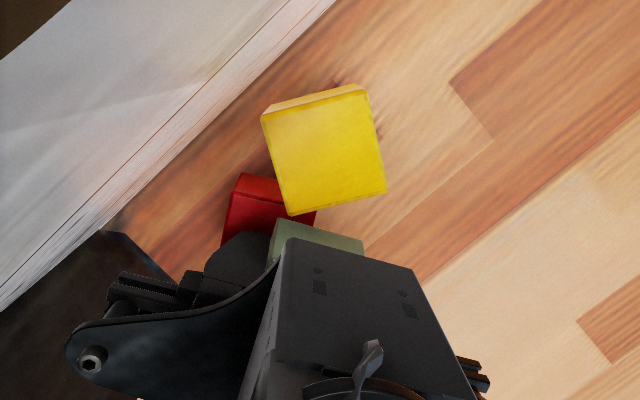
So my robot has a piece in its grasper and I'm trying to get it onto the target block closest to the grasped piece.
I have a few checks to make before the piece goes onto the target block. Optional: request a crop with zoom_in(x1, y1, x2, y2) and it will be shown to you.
zoom_in(110, 50, 460, 400)
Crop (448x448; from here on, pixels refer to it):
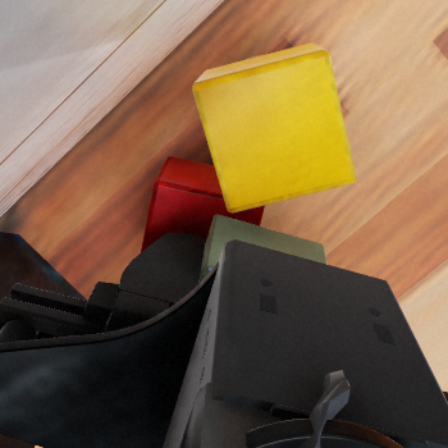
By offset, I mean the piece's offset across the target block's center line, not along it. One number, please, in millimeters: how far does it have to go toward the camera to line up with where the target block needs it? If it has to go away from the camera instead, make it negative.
+4.9 mm
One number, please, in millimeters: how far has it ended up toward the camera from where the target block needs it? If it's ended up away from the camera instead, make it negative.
-4.9 mm
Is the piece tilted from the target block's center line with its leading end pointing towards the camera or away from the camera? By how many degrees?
towards, 5 deg
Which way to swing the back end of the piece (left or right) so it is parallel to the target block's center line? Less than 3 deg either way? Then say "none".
none
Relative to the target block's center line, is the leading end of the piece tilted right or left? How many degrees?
right, 1 deg
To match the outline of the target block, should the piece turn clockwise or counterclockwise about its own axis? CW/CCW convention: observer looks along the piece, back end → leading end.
counterclockwise
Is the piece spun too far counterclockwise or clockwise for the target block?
Clockwise
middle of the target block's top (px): [199, 243]
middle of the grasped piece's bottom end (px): [253, 276]
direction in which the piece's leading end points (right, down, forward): [-0.01, -0.36, 0.93]
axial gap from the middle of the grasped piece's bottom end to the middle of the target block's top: 8.2 mm
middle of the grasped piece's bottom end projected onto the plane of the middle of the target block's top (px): [253, 264]
